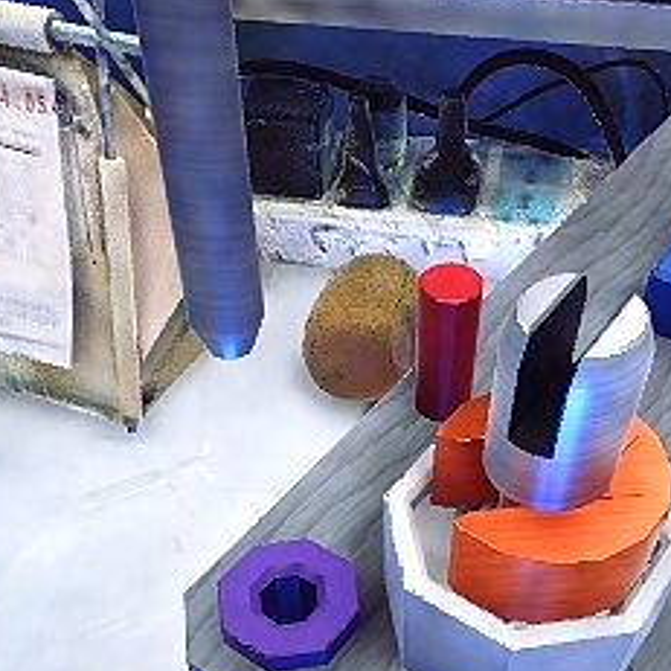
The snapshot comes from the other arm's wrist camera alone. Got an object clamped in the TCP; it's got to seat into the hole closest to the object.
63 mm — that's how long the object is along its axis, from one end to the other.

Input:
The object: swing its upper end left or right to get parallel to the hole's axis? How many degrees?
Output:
3° left

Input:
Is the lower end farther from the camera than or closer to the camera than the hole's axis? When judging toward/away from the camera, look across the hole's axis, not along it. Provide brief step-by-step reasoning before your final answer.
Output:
Lower end at [231, 352], hole at [287, 594]
Gap along the axis ≈ 37.2 mm
Pushed straight in, it lands at [276, 582]
Its miss has a component of 13.5 px farther from the camera
Scale that way ≈ 6.24 px/mm
Offset = 13.5 / 6.24 = 2.2 mm
Answer: farther

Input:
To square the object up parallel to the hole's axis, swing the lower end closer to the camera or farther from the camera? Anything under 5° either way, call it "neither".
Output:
farther

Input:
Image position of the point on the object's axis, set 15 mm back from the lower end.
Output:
[206, 176]

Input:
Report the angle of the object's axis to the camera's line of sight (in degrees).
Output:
65

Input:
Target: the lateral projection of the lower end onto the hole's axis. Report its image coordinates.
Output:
[246, 365]
